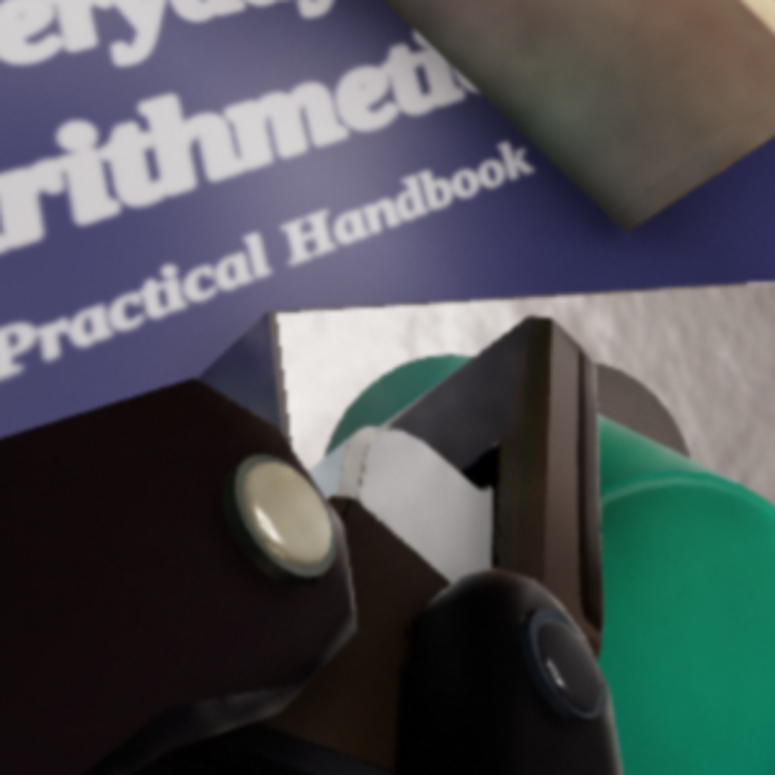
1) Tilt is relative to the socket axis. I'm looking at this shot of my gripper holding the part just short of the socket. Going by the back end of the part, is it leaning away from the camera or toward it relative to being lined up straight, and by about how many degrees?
Toward the camera, 14.2°
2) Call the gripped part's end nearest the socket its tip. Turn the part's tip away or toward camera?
toward
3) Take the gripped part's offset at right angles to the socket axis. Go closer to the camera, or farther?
Farther.
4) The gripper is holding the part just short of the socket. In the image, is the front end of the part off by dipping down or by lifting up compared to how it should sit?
up
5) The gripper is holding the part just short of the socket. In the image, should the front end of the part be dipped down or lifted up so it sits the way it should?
down
